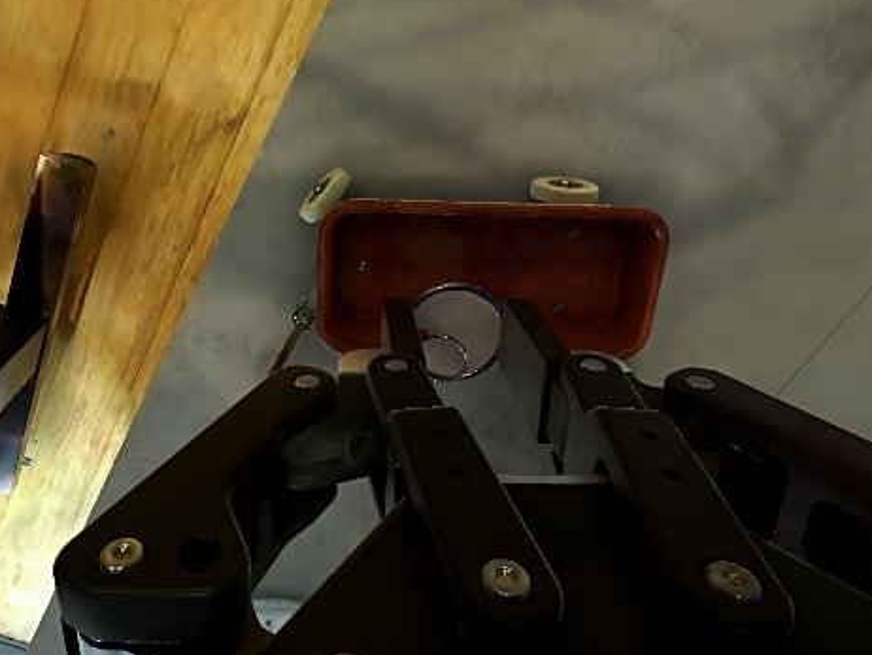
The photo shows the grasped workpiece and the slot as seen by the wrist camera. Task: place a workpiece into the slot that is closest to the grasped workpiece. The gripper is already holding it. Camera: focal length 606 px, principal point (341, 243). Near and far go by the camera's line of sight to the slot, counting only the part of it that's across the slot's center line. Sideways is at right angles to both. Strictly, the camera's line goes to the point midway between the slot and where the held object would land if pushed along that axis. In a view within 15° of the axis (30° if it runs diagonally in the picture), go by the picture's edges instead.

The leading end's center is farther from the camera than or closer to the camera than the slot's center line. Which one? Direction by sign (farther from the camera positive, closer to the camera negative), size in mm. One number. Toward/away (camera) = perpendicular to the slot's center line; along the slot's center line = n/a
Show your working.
Leading end at (449, 331), slot at (489, 286)
Gap along the axis ≈ 10.8 mm
Pushed straight in, it lands at (443, 314)
Its miss has a component of 8.4 px farther from the camera
Scale that way ≈ 3.05 px/mm
Offset = 8.4 / 3.05 = 2.8 mm
=> 2.8

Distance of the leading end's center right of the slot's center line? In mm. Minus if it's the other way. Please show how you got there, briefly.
Leading end at (449, 331), slot at (489, 286)
Gap along the axis ≈ 10.8 mm
Pushed straight in, it lands at (443, 314)
Its miss has a component of 52.7 px left
Scale that way ≈ 3.43 px/mm
Offset = 52.7 / 3.43 = 15.4 mm
=> -15.4
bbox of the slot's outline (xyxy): [325, 210, 667, 357]
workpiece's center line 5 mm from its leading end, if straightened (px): (451, 340)
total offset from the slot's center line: 15.6 mm
